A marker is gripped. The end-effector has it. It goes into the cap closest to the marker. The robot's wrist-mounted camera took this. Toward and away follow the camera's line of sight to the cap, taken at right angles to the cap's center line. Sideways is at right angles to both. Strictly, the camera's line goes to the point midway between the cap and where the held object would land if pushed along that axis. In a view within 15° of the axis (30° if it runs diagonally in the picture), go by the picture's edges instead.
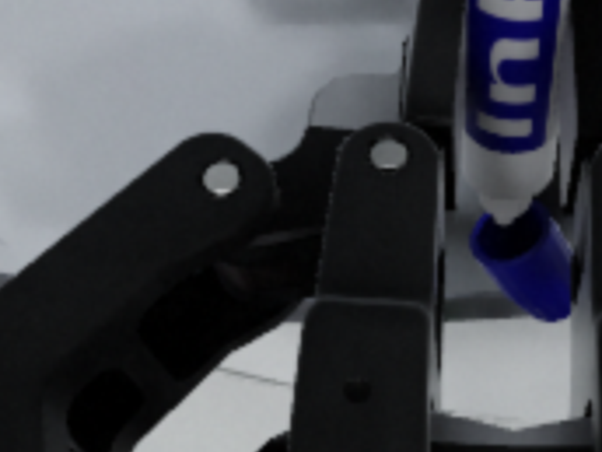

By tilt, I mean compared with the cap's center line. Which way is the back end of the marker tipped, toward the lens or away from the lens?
Toward the lens
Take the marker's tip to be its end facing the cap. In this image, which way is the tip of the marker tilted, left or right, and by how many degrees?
Left, 20 degrees
